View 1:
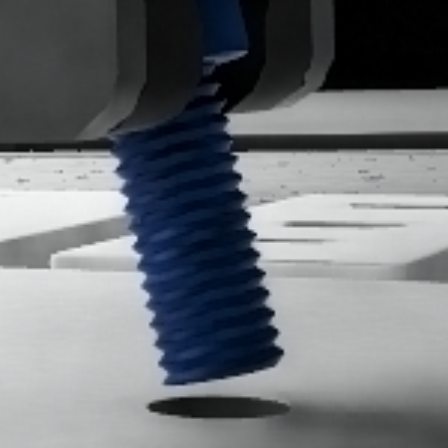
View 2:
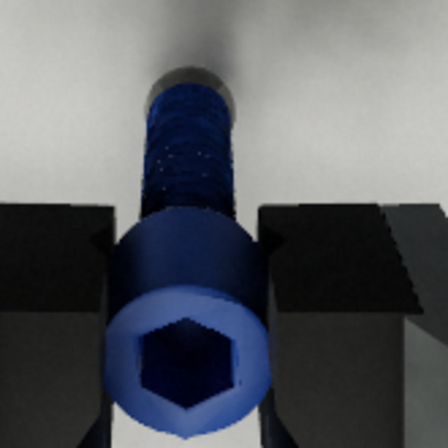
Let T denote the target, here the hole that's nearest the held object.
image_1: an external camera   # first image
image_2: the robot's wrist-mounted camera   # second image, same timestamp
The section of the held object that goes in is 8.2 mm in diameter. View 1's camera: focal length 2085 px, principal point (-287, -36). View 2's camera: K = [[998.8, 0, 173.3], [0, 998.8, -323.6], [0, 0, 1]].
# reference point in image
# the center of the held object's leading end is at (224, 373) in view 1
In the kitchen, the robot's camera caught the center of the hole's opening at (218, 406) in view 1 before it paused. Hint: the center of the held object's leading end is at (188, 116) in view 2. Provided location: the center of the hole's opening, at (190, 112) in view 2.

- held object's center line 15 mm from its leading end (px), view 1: (172, 150)
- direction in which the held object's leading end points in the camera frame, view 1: [0.19, 0.97, -0.15]
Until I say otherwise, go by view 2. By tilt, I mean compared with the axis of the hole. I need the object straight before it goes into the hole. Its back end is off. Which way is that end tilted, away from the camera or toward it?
Away from the camera.
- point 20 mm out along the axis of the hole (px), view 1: (206, 102)
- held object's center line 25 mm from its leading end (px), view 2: (186, 324)
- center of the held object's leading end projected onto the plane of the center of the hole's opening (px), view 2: (188, 107)
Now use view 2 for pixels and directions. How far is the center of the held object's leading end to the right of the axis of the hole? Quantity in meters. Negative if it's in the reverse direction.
-0.0001
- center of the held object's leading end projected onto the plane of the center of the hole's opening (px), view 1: (225, 406)
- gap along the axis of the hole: 0.0021 m
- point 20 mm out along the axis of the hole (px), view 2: (189, 216)
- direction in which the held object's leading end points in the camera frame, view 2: [0.02, -0.18, 0.98]
